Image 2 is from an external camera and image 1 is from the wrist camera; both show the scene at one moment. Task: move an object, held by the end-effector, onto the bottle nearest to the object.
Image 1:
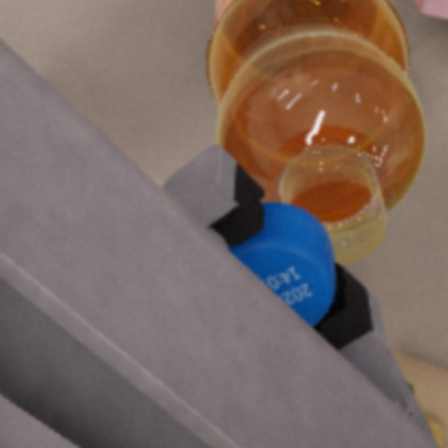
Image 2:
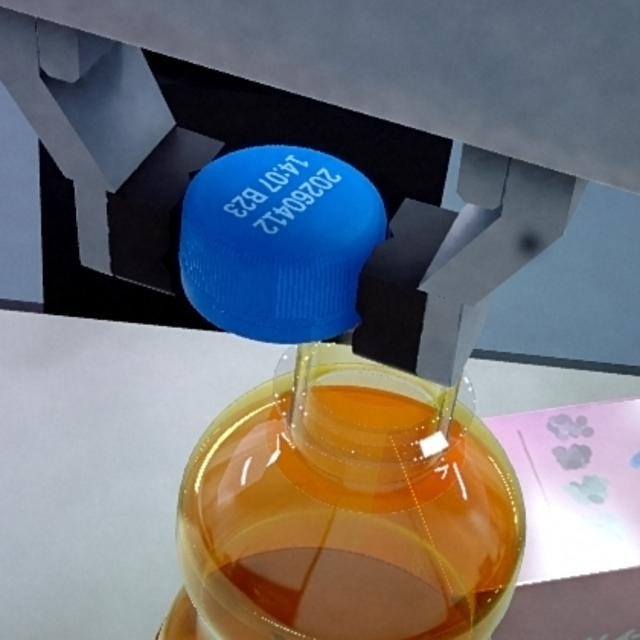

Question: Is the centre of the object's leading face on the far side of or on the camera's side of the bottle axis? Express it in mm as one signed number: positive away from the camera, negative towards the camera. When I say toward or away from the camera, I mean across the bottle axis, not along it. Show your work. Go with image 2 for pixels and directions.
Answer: Image 2: leading end at (280, 279), bottle at (377, 375)
Image 1: leading end at (270, 252), bottle at (332, 209)
Let g be the gap along the axis, d the offset away from image 2's camera, and s the offset to the right in image 2
s ≈ -16.0 mm
In image 2 it looks 11.1 mm out along the axis: 0.73 g + 0.68 d + 0.03 s = 11.1
In image 1 it looks 7.0 mm out along the axis: 0.59 g - 0.59 d + 0.54 s = 7.0
Solving: g = 21.0 mm, d = -5.5 mm
Answer: -5.5
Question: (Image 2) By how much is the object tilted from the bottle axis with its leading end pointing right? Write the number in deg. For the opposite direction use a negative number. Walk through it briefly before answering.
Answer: Leading end at (280, 279)
10 mm back along its center line: (285, 224)
If it were straight, that would be at (286, 223)
The difference has a component of 1.5 px left
At about 7.32 px/mm, that's 1.5 / 7.32 = 0.2 mm
Its rear end leans asin(0.2 / 10) = 1° that way, so its leading end points right
Answer: 1
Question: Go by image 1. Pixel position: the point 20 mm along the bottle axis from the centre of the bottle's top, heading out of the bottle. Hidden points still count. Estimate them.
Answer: (341, 261)
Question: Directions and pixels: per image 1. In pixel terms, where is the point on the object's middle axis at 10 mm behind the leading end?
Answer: (271, 281)
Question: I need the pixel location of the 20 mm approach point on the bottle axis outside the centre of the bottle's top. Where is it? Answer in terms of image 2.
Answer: (394, 276)
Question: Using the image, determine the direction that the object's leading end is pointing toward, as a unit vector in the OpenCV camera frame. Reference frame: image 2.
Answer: [-0.11, 0.75, 0.66]
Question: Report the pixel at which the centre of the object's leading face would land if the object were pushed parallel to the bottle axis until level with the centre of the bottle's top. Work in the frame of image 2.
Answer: (269, 385)
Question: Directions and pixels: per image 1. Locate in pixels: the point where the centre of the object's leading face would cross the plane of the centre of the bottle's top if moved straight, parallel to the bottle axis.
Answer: (266, 197)
